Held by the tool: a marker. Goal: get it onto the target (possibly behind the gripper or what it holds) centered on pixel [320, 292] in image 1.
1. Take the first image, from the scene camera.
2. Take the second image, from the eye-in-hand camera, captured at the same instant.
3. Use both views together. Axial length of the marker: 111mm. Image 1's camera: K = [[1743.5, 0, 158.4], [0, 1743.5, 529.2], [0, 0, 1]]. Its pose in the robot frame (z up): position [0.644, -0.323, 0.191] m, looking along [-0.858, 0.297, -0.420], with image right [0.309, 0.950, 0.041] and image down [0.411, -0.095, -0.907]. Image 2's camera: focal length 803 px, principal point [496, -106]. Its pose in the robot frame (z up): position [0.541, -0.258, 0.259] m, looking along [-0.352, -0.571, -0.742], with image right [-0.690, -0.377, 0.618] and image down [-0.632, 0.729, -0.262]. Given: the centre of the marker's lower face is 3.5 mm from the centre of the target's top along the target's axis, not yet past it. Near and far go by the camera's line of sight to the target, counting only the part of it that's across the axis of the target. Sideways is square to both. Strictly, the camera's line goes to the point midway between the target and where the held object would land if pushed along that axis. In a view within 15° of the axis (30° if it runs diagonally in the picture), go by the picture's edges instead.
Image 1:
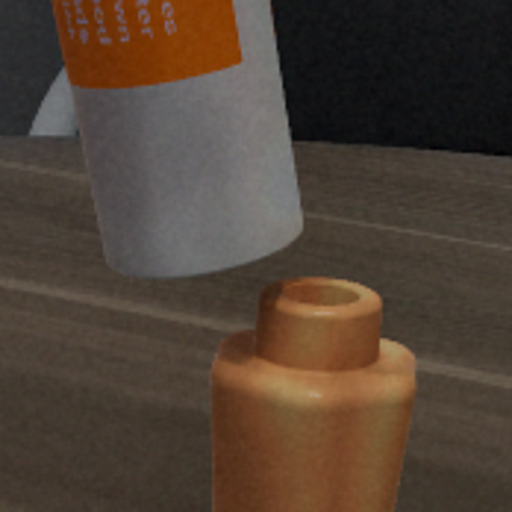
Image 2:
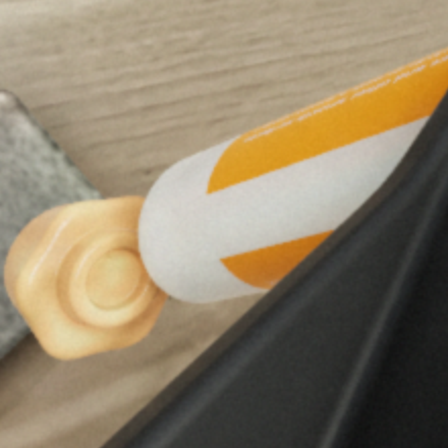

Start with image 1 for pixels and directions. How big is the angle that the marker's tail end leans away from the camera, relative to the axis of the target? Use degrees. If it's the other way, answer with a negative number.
-3
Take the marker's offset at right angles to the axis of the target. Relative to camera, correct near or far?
Near
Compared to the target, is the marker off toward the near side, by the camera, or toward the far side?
Toward the far side, 1 mm.
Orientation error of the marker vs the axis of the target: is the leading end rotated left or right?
Right
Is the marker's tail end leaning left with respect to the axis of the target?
Yes
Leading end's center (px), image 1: [204, 244]
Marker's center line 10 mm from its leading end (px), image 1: [184, 132]
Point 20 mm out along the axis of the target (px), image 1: [339, 60]
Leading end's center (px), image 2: [206, 226]
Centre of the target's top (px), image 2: [118, 279]
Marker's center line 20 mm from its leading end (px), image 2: [295, 198]
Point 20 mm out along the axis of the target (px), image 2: [170, 297]
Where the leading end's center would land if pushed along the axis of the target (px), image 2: [196, 224]
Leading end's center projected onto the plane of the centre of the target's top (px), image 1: [202, 282]
